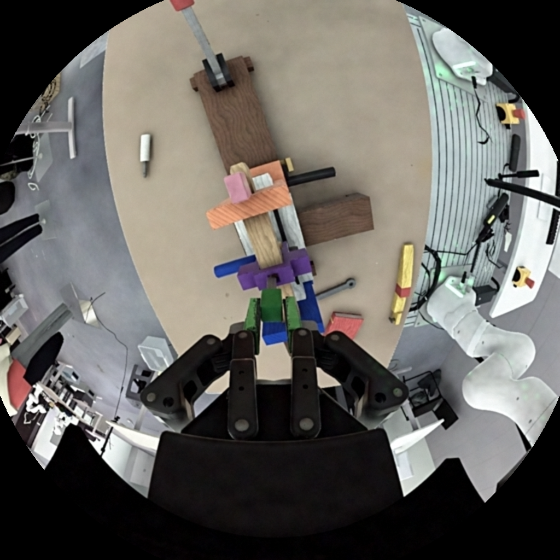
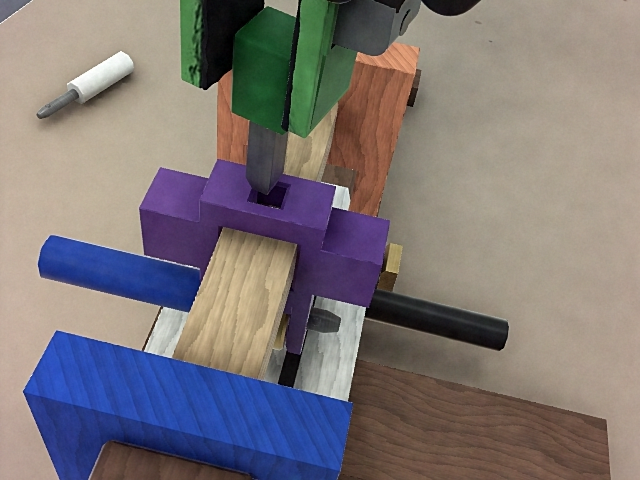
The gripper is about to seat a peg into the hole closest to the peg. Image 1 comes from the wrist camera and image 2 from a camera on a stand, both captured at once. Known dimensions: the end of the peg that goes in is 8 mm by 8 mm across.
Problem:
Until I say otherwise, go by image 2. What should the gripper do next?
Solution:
Roll the peg 16° anticlockwise, as seen from its rear end. Move the peg 1.8 mm to the right and 1.0 mm nearer to the camera. Then slide it straight in.
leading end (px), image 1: [271, 279]
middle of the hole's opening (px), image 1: [274, 278]
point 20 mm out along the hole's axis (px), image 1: [274, 290]
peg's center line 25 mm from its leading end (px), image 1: [271, 294]
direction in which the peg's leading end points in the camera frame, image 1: [-0.03, -0.50, 0.87]
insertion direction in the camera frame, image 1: [-0.02, -0.50, 0.87]
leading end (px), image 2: [263, 186]
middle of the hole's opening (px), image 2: [269, 192]
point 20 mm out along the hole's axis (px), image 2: [274, 140]
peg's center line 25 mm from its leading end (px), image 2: [270, 119]
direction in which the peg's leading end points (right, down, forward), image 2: [-0.13, 0.64, 0.76]
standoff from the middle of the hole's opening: 1.1 mm
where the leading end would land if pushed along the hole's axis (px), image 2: [263, 189]
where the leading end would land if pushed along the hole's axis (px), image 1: [271, 278]
